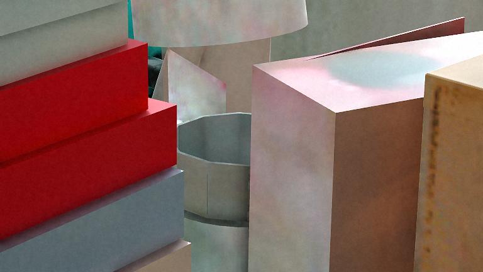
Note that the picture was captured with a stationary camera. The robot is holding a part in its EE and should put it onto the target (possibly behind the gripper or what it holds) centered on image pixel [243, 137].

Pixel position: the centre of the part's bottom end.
(221, 31)

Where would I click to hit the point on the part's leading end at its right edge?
(307, 22)

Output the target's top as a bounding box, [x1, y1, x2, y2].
[166, 112, 320, 165]

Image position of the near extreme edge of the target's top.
(244, 165)

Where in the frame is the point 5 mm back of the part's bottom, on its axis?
(219, 17)

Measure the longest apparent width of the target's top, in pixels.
154

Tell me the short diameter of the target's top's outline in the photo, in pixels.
53

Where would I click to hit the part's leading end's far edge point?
(223, 19)

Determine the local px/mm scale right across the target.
2.8

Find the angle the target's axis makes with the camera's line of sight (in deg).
69.8

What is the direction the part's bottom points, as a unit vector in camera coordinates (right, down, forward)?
[0.10, 0.97, 0.21]

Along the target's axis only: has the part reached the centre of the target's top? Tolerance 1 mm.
No

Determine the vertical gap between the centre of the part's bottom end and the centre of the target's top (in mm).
34.8

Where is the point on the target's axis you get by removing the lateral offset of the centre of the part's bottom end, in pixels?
(245, 42)

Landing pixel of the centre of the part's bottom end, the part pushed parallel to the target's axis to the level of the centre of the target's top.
(219, 124)

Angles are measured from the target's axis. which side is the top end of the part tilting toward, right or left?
left

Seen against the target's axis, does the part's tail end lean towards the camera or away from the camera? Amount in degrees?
7.9° away

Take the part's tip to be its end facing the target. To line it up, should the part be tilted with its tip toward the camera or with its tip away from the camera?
Tilt it 7.9° with its tip away from the camera.

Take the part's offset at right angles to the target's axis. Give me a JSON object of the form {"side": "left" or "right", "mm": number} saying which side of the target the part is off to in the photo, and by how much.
{"side": "left", "mm": 8.6}

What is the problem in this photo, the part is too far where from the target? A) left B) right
A

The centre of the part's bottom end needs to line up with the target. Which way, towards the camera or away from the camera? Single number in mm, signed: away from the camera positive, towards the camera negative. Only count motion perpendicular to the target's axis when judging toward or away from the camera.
-13.6

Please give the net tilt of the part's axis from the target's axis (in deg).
10.3
